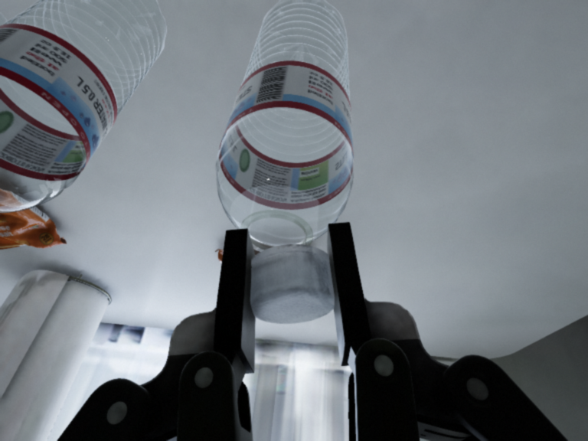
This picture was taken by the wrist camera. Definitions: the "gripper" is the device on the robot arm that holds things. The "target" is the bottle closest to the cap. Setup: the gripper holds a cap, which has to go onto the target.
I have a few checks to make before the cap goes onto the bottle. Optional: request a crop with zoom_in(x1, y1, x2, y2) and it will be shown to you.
zoom_in(170, 130, 390, 350)
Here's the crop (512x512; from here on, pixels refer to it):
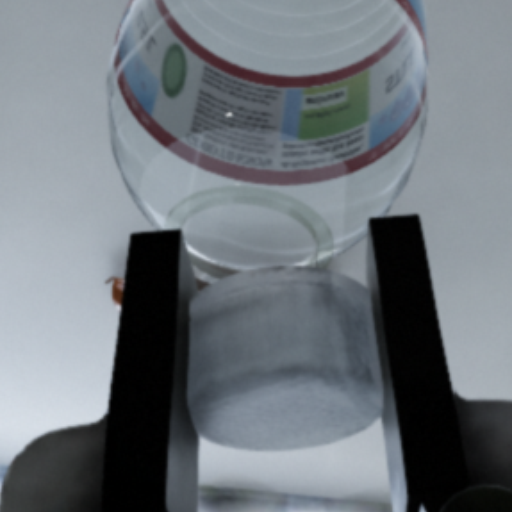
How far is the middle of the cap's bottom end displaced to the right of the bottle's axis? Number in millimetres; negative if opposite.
6.4
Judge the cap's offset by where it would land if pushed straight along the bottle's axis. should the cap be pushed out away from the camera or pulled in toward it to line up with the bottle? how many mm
pushed out away from the camera, 12.1 mm
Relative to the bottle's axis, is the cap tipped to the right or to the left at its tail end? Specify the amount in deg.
8° right
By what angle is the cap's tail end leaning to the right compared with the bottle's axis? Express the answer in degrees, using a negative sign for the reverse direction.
8
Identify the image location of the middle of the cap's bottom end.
[279, 321]
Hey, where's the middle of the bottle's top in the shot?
[247, 247]
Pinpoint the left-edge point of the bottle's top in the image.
[162, 237]
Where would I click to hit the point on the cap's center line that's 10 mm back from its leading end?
[284, 384]
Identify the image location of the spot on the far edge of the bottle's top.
[243, 293]
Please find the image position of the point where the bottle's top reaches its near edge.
[252, 193]
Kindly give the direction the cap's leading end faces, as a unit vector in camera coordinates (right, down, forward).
[-0.07, -0.78, 0.62]
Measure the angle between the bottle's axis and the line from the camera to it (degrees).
55
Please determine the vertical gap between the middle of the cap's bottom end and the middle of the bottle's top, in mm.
20.8
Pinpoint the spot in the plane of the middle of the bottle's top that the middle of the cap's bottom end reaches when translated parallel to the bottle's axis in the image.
[290, 209]
